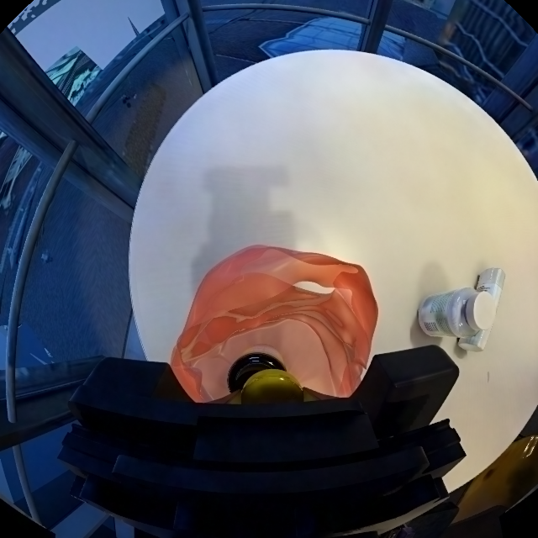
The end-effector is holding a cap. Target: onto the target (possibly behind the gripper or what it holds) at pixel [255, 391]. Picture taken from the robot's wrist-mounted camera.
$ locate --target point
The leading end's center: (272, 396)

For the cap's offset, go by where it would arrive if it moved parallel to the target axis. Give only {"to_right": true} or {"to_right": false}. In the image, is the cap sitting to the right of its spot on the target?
{"to_right": true}
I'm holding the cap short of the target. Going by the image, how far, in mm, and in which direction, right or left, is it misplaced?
11 mm, right
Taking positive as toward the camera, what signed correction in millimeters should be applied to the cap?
-1 mm
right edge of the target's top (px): (278, 393)
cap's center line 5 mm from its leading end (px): (272, 400)
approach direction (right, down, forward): [0.01, 0.20, 0.98]
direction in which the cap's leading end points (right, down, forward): [0.00, 0.07, 1.00]
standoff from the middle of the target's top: 13 mm
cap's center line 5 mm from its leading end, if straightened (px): (272, 399)
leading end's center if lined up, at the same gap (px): (254, 396)
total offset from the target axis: 11 mm
